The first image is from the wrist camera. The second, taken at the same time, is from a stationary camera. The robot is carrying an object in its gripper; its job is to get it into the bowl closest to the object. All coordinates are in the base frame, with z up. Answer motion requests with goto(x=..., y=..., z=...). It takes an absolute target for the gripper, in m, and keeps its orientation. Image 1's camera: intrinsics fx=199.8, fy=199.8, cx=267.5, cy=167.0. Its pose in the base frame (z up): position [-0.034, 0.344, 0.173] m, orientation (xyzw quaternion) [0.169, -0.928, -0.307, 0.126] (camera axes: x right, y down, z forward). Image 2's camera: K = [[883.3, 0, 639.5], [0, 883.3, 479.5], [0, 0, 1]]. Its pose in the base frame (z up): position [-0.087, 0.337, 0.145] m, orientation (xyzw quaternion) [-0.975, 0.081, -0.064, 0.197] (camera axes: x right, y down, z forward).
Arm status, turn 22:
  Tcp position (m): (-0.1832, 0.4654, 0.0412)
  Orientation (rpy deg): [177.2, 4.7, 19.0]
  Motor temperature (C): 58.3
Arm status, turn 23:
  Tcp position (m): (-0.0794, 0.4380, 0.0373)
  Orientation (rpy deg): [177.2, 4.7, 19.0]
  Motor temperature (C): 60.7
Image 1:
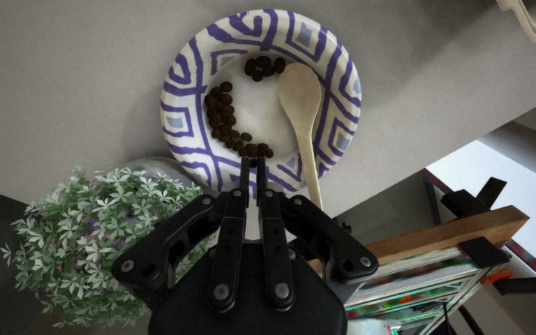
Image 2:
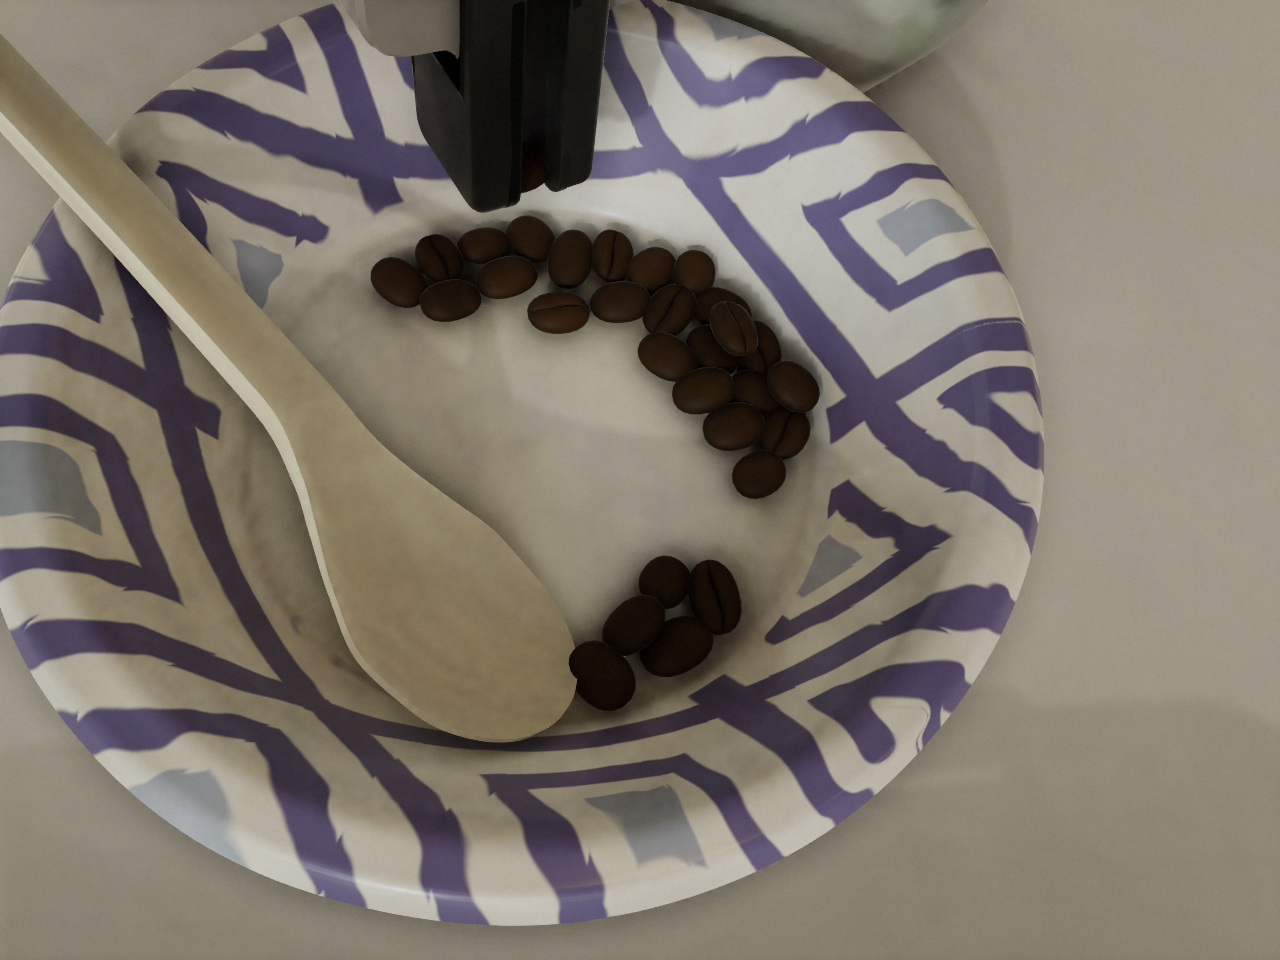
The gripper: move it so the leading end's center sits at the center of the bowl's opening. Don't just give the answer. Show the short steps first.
Now at (-0.0794, 0.4380, 0.0373)
Move by (-0.0003, -0.0283, -0.0004)
x: -0.0794 - 0.0003 = -0.0797
y: 0.4380 - 0.0283 = 0.4097
z: 0.0373 - 0.0004 = 0.0369
Answer: goto(x=-0.0797, y=0.4097, z=0.0369)

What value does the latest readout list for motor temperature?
60.7 C
